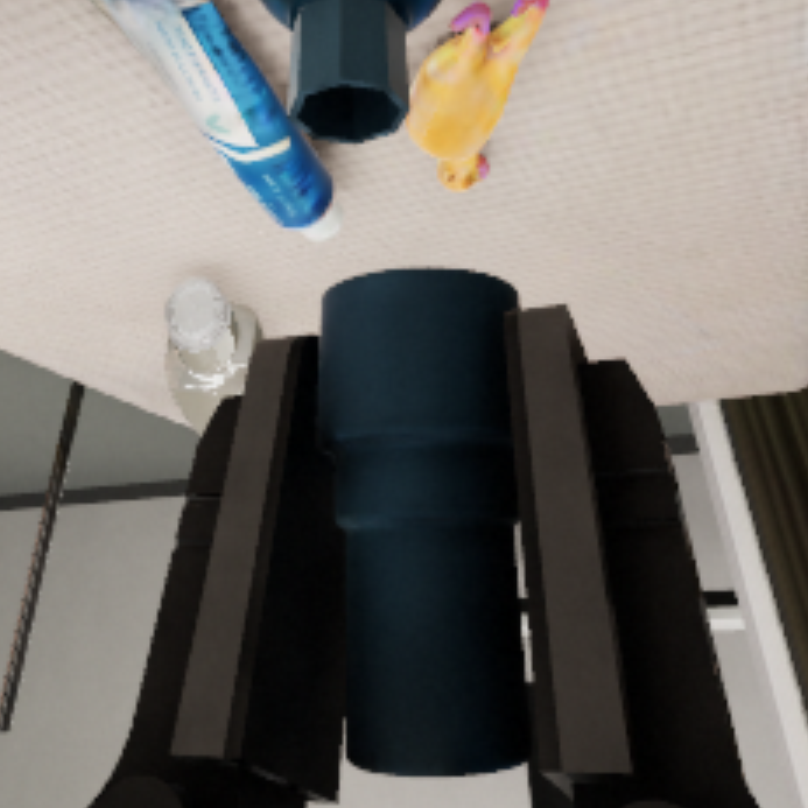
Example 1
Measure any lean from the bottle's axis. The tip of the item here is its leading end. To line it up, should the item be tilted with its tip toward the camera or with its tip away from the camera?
Tilt it 5° with its tip away from the camera.

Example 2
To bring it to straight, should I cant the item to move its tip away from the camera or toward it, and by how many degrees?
Tip away from the camera, 5°

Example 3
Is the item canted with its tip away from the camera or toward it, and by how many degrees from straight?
Tip toward the camera, 5°

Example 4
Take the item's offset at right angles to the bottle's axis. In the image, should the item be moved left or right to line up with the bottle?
Left

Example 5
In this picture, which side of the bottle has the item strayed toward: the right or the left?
It has strayed toward the right.

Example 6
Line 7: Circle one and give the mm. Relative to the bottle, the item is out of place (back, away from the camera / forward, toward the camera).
Forward, toward the camera, 3.0 mm
